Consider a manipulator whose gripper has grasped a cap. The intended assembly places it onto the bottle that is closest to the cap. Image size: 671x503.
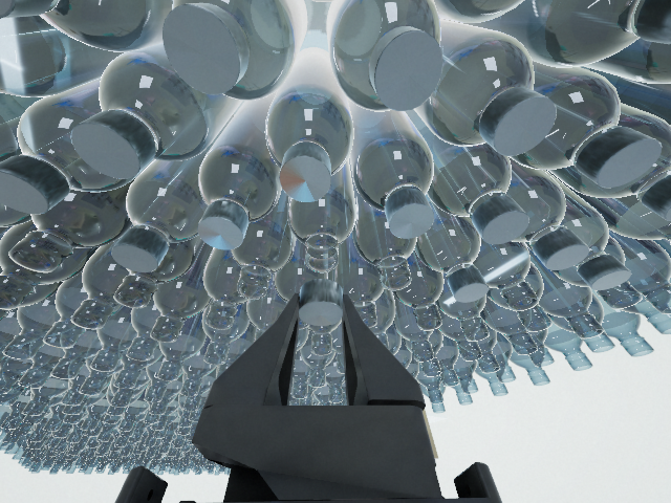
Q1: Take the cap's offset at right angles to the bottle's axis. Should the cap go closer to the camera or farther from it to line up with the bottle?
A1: Farther
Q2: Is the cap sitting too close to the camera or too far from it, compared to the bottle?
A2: Too close
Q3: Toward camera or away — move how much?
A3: 1.9 mm away from the camera.
